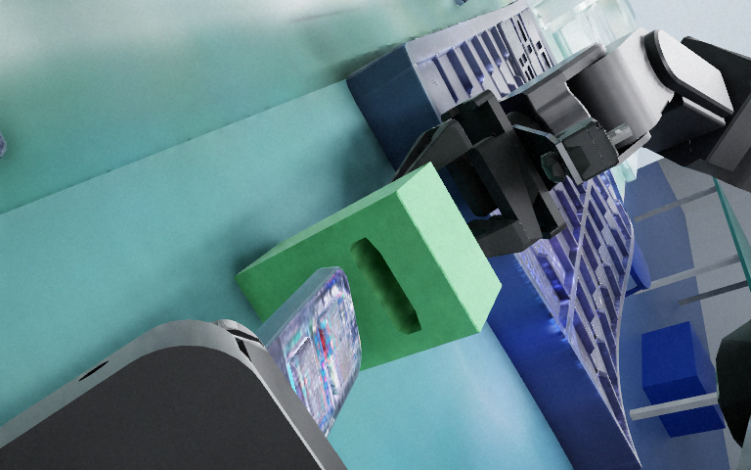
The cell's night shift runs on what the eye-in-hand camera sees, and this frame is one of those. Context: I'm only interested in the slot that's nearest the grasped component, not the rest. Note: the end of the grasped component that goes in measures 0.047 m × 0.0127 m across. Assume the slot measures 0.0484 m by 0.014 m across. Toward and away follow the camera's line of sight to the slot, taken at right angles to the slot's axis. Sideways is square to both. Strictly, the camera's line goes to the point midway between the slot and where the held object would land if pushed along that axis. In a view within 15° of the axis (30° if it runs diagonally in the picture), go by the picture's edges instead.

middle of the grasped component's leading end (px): (345, 312)
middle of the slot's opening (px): (385, 287)
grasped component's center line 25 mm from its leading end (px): (325, 341)
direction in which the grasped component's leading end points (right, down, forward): [0.24, -0.30, 0.92]
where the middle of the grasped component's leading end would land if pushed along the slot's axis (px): (369, 285)
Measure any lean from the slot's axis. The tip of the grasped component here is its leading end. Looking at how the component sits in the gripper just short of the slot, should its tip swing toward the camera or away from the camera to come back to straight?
Its tip should swing 11° toward the camera.
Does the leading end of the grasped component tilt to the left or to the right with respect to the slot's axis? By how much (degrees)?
4° left
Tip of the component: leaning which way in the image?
Left
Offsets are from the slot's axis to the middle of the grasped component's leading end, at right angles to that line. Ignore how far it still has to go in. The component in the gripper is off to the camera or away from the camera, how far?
Away from the camera, 5 mm.
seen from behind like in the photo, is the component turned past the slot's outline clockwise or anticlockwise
clockwise
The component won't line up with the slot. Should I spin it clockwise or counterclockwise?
Spin it 21° counterclockwise.
